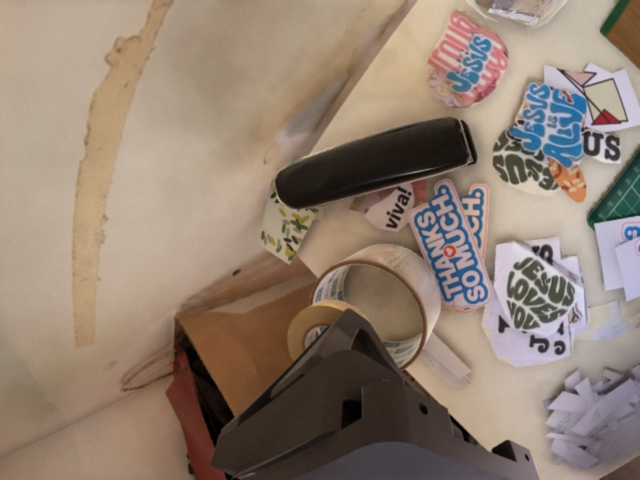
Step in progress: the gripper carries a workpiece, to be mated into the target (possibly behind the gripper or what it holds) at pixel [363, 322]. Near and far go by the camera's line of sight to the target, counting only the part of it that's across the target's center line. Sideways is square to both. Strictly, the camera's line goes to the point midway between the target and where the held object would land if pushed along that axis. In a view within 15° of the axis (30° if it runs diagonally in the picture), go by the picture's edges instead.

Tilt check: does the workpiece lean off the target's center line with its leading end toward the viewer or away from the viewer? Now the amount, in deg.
Away, 8°
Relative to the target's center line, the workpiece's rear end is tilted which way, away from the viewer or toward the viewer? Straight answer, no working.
Toward
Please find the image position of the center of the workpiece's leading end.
(335, 340)
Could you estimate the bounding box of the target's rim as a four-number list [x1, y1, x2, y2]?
[312, 264, 422, 372]
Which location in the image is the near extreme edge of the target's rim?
(402, 283)
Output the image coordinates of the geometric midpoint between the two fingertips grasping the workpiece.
(346, 325)
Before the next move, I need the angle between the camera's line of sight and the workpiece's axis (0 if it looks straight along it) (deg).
32°
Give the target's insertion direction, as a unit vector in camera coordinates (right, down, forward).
[0.52, -0.19, 0.83]
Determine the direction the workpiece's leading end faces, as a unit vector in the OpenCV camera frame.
[0.44, -0.08, 0.89]
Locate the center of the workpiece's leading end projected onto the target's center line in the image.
(340, 344)
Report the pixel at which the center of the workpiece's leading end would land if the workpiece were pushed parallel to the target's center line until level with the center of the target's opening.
(358, 318)
